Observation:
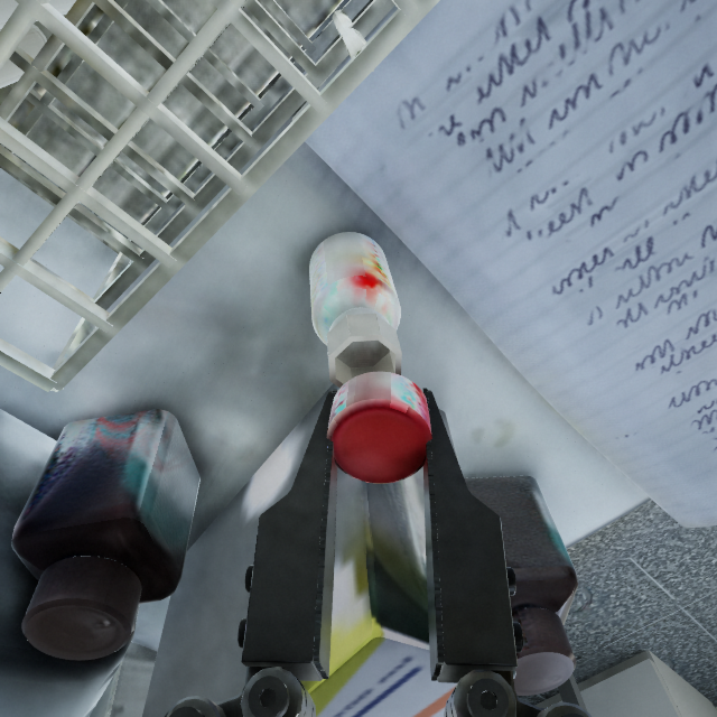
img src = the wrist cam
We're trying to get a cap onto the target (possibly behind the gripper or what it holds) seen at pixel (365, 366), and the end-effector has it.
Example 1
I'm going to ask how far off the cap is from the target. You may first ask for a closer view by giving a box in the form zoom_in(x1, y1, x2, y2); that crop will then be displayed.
zoom_in(300, 290, 490, 480)
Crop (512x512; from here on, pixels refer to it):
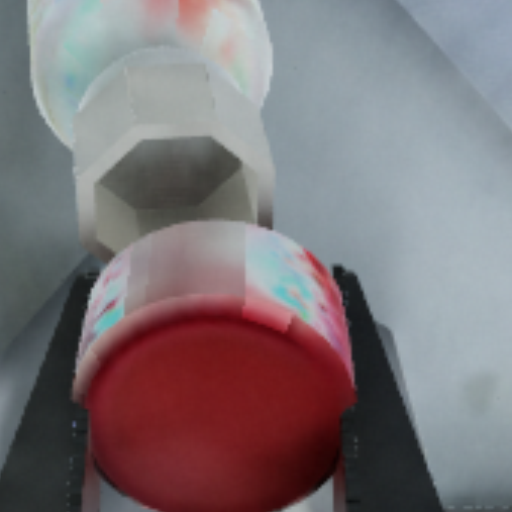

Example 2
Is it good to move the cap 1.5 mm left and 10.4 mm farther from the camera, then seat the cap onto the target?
Not yet. That move goes the wrong way. Swing the cap's back end 7° right and 6° farther from the camera, pivoting on its leading end. Move the cap 1.5 mm left and 10.4 mm closer to the camera. Then guide it straight on.

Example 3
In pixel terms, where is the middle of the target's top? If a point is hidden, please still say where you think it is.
(175, 205)

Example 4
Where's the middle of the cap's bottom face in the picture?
(216, 330)

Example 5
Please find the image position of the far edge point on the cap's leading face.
(233, 435)

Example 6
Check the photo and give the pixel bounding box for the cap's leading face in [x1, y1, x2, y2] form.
[85, 216, 349, 435]

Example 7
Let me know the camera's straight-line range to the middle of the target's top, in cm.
13.9 cm

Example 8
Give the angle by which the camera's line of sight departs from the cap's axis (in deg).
34

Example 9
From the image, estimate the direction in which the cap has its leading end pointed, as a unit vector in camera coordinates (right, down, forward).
[0.05, -0.49, 0.87]

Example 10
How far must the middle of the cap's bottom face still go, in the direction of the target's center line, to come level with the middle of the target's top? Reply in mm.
4.6 mm

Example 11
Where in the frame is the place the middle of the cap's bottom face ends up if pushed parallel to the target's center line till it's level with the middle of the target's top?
(210, 297)
